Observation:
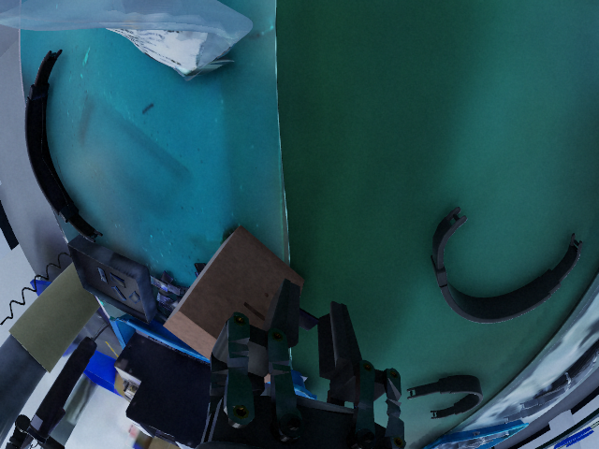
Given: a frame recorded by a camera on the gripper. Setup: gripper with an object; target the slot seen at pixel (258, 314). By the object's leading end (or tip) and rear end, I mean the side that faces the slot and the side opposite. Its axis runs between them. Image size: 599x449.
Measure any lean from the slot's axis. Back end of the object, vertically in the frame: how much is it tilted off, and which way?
9°, up
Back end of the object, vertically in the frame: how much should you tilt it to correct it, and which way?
9°, down
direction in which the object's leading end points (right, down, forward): [-0.59, 0.68, 0.43]
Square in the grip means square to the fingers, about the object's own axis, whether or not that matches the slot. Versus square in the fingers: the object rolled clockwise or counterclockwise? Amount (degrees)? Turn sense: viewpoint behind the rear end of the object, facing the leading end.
3 deg clockwise
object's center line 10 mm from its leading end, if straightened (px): (302, 317)
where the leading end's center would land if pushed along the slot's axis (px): (277, 331)
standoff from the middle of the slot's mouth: 19.7 mm
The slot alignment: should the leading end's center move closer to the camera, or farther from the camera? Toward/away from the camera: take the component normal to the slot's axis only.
closer
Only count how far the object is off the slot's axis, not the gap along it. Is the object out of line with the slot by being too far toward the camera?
No
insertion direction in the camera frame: [-0.67, 0.57, 0.47]
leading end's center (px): (293, 322)
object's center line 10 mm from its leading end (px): (301, 316)
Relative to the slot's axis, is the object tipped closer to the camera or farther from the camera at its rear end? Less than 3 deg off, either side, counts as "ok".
ok
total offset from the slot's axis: 20.8 mm
